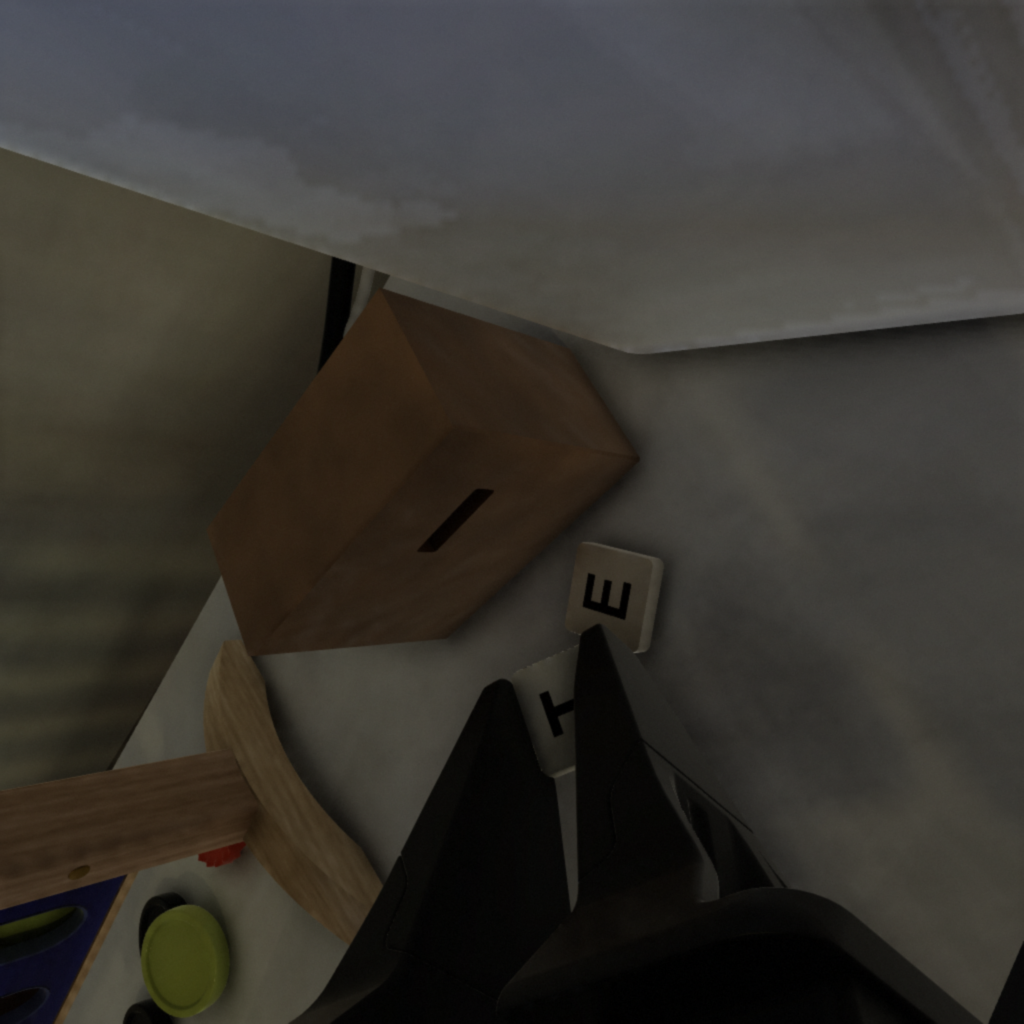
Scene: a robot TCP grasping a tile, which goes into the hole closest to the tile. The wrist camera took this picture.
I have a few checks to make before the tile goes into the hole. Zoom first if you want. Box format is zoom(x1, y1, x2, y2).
zoom(360, 440, 670, 750)
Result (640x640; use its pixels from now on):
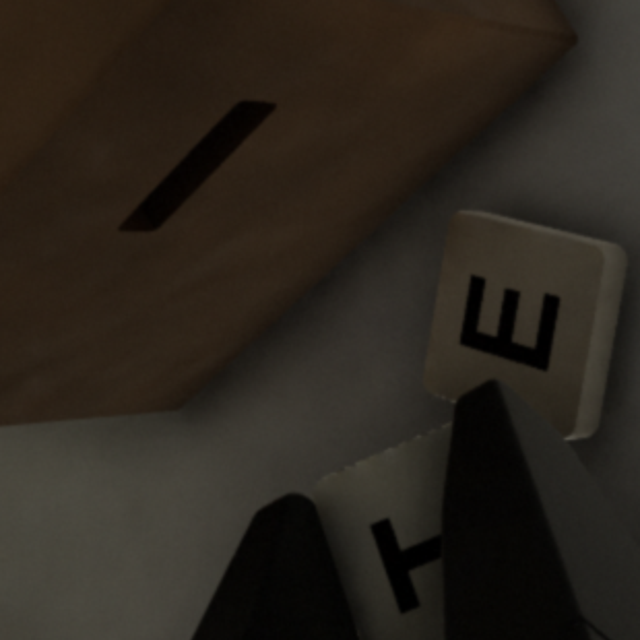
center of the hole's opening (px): x=195, y=168
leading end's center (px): x=411, y=445
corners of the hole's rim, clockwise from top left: x=239, y=99, x=280, y=103, x=155, y=231, x=114, y=231
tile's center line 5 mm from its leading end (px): x=431, y=498
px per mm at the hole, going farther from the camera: 4.9
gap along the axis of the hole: 3.08 cm
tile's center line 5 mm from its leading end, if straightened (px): x=437, y=495
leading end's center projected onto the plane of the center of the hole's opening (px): x=266, y=165
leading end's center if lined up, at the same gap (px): x=340, y=460

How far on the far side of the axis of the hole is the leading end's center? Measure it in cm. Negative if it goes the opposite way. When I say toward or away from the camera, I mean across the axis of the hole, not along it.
0.61

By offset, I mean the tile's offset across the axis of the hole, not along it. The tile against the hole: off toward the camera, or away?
away

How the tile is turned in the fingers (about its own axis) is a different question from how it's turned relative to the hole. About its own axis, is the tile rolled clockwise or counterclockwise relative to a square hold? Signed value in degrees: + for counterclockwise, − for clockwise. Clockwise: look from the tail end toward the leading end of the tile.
-18

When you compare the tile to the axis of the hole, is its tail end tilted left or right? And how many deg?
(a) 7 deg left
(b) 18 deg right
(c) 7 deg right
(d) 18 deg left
a

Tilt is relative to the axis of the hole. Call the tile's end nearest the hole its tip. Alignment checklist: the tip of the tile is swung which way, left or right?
right

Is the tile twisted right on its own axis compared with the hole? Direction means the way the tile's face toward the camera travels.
yes
